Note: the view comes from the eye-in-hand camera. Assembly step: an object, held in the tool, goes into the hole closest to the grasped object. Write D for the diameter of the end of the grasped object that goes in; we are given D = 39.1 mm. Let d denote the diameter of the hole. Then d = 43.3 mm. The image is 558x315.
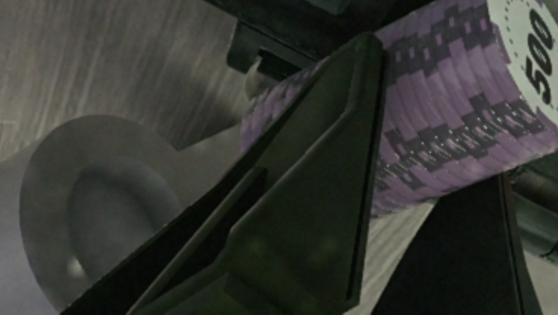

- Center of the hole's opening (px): [132, 227]
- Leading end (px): [299, 163]
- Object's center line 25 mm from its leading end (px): [380, 126]
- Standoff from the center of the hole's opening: 65 mm
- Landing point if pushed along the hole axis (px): [120, 253]
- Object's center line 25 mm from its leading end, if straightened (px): [381, 122]
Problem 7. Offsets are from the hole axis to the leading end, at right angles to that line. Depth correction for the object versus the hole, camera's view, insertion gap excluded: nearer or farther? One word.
farther
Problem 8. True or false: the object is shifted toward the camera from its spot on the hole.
True
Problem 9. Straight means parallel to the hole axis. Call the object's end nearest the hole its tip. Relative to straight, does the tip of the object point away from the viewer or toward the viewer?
away
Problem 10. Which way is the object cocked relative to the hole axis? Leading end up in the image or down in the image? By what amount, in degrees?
1° up
